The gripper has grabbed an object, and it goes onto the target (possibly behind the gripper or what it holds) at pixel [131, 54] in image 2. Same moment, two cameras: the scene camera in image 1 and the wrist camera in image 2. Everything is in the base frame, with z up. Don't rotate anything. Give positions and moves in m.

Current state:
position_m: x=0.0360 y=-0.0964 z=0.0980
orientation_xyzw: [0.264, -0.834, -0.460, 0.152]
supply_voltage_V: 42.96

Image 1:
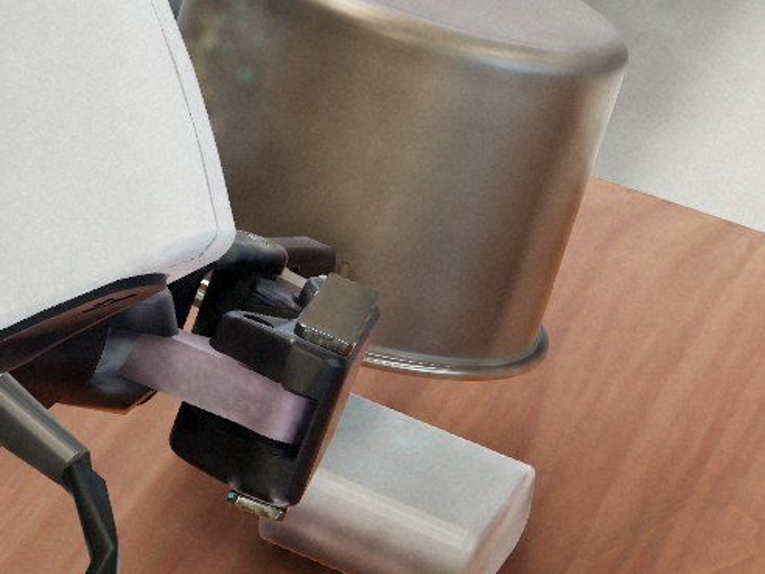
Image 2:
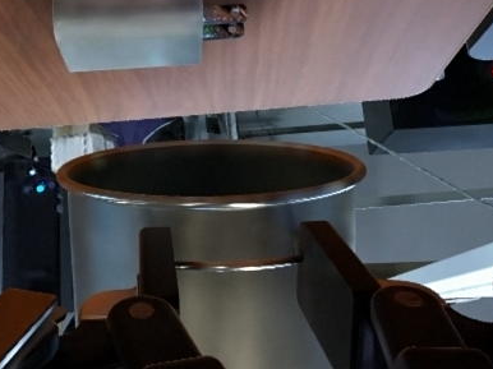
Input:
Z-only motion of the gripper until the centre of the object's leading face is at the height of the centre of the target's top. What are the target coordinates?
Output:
x=0.0360 y=-0.0964 z=0.0593
